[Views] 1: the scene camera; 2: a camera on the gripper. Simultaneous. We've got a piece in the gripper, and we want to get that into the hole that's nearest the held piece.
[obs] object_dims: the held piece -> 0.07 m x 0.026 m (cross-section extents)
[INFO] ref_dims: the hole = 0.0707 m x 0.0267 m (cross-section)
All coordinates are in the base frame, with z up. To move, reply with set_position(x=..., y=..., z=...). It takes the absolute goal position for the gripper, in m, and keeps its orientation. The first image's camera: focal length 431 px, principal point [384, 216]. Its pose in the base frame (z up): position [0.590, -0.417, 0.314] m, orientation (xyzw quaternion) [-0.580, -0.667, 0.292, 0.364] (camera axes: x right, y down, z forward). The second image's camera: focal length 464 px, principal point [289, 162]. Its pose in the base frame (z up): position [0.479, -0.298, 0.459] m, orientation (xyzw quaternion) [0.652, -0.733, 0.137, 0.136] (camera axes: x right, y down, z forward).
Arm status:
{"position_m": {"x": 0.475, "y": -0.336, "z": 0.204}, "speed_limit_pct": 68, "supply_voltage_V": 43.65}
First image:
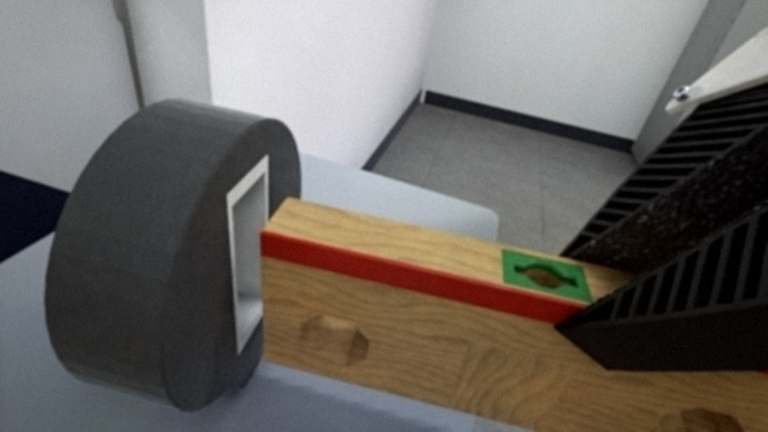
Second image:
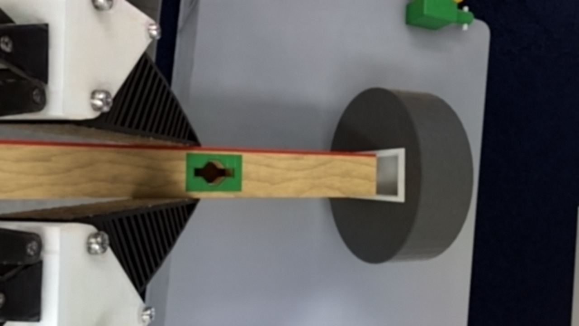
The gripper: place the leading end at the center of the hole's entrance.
set_position(x=0.473, y=-0.346, z=0.213)
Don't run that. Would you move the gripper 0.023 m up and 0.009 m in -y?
set_position(x=0.475, y=-0.345, z=0.227)
